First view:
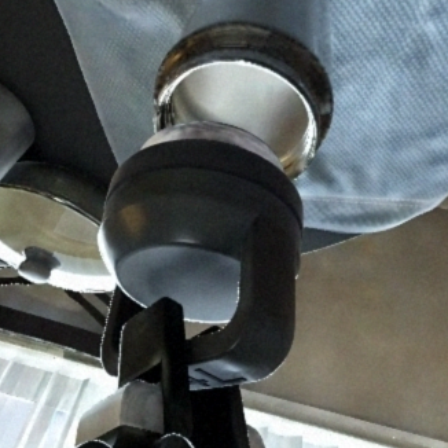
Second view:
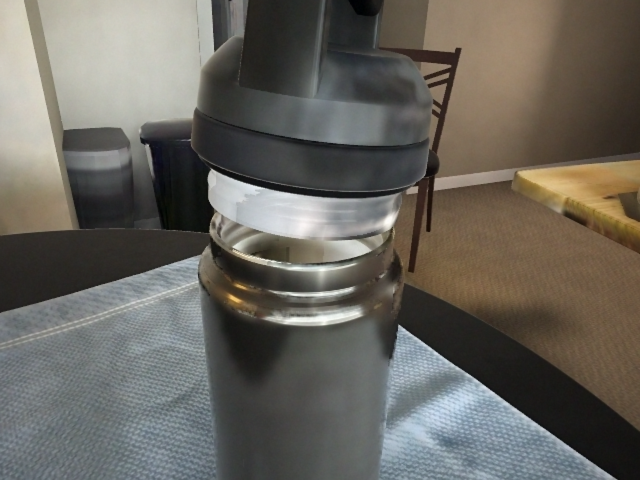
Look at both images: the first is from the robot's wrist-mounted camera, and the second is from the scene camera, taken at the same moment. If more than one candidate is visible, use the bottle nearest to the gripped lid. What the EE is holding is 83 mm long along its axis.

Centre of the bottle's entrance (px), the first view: (232, 138)
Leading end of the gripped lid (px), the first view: (208, 183)
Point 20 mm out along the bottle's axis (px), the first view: (224, 168)
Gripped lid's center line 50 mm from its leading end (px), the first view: (193, 283)
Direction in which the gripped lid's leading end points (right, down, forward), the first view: [0.12, -0.73, 0.67]
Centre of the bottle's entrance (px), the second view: (302, 220)
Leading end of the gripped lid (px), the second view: (304, 201)
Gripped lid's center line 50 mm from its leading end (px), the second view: (321, 53)
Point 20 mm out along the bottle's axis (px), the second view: (303, 173)
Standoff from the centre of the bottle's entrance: 1.50 cm
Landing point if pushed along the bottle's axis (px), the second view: (303, 238)
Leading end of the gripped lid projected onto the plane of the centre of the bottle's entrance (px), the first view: (215, 161)
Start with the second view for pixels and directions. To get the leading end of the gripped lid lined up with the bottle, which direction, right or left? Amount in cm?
Left, 0.03 cm
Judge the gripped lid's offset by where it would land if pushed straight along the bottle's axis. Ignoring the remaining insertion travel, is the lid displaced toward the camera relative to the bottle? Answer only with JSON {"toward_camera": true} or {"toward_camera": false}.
{"toward_camera": true}
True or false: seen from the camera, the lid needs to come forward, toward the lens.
False
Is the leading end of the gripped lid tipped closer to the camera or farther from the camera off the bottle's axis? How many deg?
Closer, 2 deg
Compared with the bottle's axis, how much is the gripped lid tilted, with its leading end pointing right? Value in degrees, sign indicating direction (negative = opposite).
-5
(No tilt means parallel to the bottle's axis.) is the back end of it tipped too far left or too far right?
right
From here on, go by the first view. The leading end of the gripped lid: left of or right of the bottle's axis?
Left
